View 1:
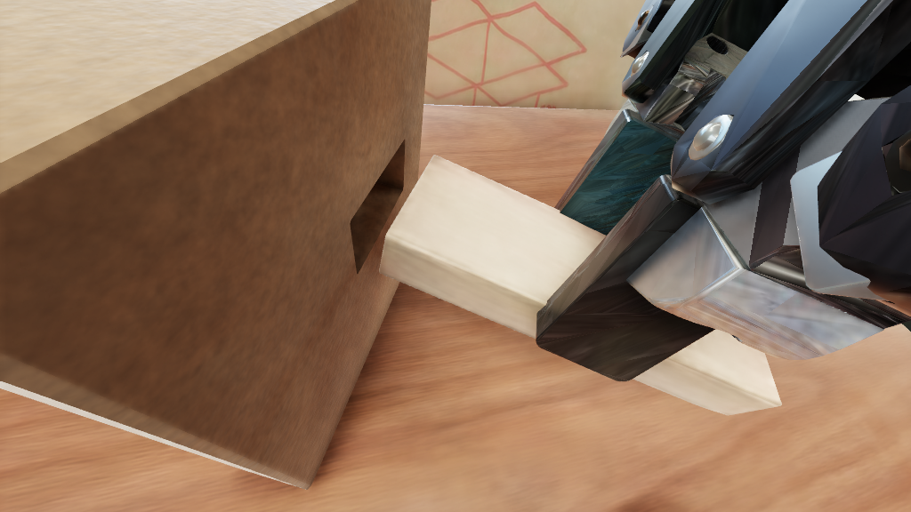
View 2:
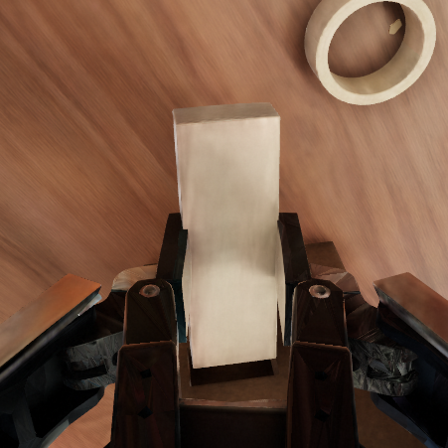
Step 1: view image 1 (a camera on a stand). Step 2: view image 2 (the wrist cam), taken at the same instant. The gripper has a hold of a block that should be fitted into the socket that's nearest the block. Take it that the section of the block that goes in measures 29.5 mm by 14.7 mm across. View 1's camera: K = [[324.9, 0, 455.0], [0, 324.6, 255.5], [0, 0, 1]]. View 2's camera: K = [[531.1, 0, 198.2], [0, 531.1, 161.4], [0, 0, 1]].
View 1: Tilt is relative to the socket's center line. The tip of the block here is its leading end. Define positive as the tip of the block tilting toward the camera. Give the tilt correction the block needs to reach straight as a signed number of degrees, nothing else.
-5
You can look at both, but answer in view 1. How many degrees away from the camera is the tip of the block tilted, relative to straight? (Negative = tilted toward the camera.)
-5°
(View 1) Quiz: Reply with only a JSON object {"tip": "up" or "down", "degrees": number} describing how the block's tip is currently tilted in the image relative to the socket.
{"tip": "up", "degrees": 8}
